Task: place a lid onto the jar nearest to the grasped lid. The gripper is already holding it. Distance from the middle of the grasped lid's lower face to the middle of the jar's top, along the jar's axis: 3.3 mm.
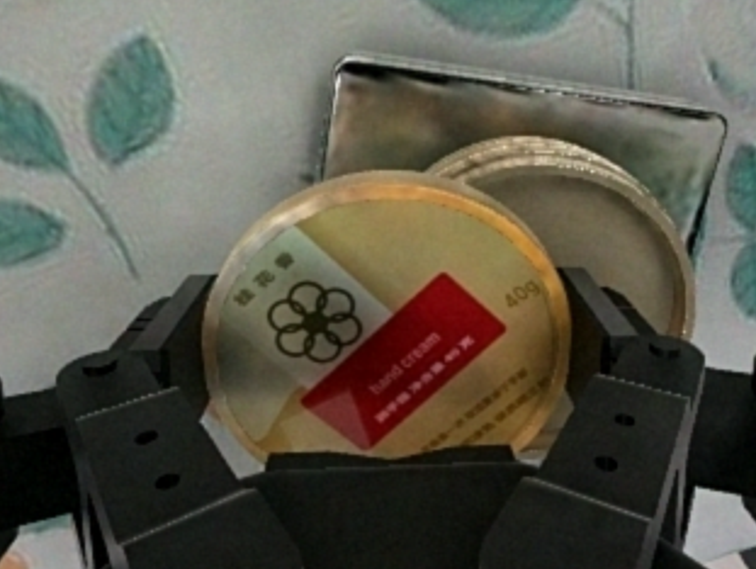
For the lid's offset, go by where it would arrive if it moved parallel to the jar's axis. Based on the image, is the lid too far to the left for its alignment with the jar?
Yes

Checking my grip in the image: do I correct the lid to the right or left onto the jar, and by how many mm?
Right, 31.3 mm

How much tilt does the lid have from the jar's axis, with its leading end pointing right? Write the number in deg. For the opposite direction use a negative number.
0.0

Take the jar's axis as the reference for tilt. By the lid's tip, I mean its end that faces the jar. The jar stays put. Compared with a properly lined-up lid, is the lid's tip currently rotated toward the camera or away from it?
The tip is rotated 3.0° toward the camera.

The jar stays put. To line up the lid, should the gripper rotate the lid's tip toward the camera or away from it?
Rotate the tip 3.0° away from the camera.

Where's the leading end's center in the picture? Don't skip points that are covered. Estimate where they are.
(390, 336)

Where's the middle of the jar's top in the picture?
(536, 321)

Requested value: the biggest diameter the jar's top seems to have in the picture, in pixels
330 px

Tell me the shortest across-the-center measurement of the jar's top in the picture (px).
291 px

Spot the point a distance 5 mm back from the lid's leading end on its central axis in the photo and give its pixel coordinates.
(390, 350)

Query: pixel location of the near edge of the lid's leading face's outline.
(348, 173)

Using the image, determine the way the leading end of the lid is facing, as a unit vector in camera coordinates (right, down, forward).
[-0.06, -0.29, 0.95]

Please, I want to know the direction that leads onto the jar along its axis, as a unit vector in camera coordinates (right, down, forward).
[-0.05, -0.24, 0.97]

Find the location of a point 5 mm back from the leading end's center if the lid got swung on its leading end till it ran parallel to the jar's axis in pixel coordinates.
(390, 349)

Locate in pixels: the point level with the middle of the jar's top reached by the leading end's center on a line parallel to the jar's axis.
(390, 327)

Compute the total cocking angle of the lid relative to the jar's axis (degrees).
3.0°
